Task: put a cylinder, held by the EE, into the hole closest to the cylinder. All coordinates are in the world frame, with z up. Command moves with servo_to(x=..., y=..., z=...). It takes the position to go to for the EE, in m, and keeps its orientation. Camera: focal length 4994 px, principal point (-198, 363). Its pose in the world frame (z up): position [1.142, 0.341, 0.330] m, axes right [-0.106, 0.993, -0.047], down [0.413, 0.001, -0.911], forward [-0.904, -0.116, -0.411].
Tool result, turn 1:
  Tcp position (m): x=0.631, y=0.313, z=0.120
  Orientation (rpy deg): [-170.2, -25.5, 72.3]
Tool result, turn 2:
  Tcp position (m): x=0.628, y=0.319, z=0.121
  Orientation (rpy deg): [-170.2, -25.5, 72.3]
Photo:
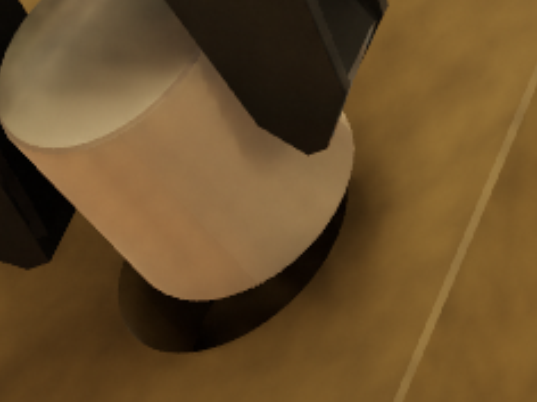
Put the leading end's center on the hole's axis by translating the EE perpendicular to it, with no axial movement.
servo_to(x=0.629, y=0.315, z=0.118)
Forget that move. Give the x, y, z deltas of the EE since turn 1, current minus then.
x=-0.003, y=0.006, z=0.001
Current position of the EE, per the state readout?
x=0.628, y=0.319, z=0.121
